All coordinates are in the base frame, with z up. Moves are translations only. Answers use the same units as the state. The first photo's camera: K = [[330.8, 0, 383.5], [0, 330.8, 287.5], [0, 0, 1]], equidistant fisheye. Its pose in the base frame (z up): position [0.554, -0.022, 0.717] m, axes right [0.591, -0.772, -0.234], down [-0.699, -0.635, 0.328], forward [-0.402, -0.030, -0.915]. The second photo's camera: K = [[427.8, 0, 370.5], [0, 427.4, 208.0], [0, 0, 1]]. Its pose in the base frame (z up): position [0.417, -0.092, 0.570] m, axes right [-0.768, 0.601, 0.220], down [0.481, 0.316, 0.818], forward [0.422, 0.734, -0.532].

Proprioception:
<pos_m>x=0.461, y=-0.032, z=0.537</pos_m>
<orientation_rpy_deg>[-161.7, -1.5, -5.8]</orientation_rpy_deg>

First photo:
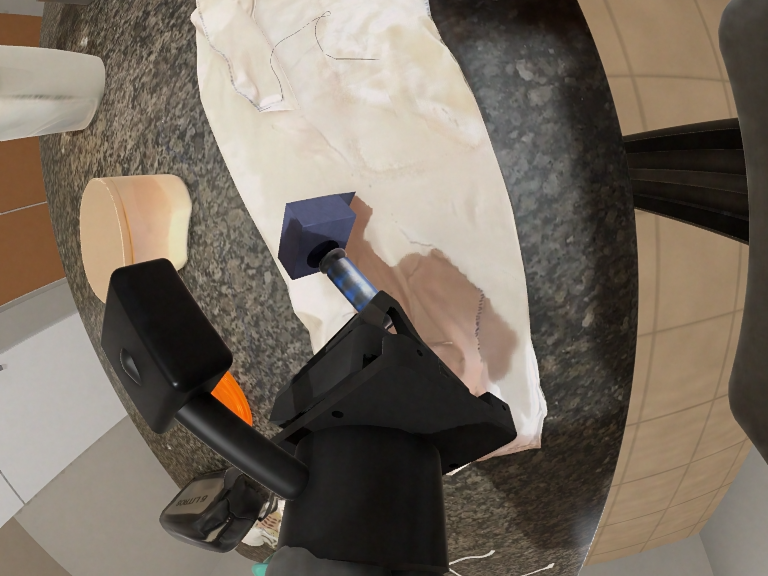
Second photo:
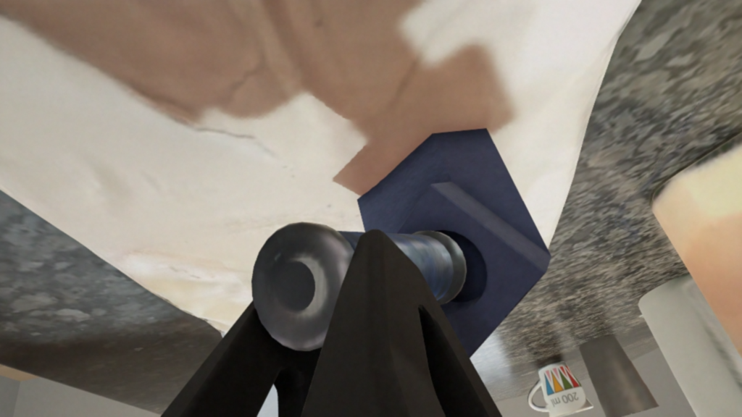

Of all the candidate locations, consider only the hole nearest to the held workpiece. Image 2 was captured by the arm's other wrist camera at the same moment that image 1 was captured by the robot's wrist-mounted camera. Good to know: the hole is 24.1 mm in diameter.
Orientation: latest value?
[-161.7, -1.5, -5.8]
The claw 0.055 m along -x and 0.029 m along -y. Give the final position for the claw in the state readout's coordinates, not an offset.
x=0.406, y=-0.061, z=0.537
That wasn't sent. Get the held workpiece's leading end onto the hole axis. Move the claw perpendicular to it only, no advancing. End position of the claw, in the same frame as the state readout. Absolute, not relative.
x=0.460, y=-0.031, z=0.540
